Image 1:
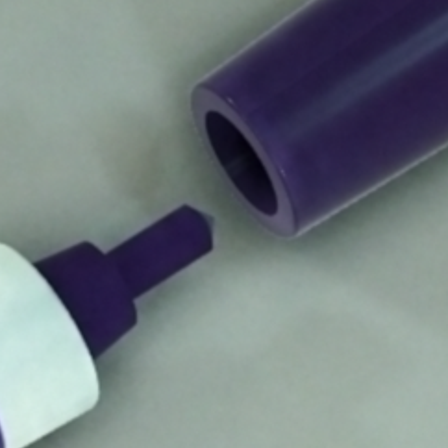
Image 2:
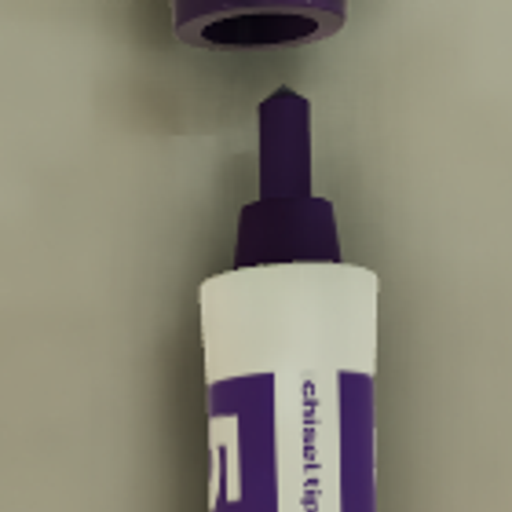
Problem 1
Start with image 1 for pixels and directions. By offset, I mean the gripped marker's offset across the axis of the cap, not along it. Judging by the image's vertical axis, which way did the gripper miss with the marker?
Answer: Down

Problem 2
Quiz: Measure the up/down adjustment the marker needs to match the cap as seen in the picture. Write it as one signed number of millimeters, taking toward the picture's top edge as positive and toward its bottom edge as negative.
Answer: +3 mm

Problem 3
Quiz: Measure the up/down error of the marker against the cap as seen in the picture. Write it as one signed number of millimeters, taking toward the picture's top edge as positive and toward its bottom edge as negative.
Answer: -3 mm

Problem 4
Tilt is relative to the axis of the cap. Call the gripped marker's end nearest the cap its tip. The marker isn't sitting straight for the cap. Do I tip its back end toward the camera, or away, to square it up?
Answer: Away
